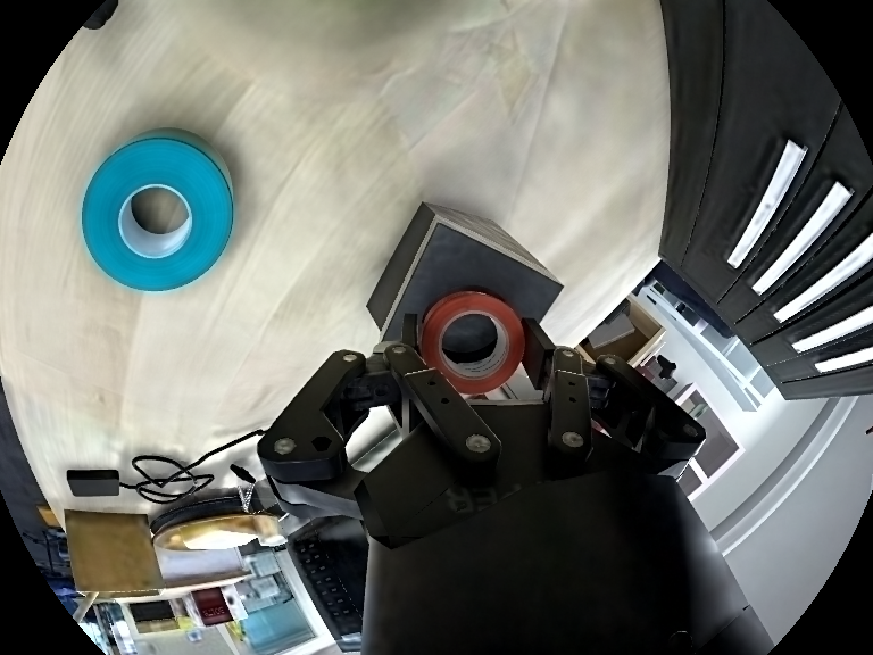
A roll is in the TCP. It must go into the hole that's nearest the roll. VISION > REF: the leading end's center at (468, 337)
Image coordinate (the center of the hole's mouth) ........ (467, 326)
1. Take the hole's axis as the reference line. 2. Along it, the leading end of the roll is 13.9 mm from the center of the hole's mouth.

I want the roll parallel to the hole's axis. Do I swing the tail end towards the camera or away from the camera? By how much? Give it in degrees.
19 deg away

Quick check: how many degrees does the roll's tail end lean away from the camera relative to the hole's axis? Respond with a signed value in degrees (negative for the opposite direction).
-19

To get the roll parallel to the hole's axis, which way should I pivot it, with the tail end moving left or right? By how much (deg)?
5 deg left

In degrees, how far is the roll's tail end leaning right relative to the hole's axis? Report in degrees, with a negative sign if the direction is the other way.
5

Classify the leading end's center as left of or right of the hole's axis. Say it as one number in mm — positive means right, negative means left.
-1

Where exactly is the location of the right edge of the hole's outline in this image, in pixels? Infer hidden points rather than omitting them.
(511, 315)

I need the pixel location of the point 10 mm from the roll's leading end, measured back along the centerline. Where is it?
(471, 341)

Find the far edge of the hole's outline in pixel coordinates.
(476, 361)

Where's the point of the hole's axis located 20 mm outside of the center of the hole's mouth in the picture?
(471, 344)

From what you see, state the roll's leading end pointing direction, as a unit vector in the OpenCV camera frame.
[-0.05, -0.17, 0.98]

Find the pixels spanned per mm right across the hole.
1.7

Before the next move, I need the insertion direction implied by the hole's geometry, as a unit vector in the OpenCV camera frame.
[-0.04, -0.50, 0.86]

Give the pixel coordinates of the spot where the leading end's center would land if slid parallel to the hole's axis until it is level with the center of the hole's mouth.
(465, 325)
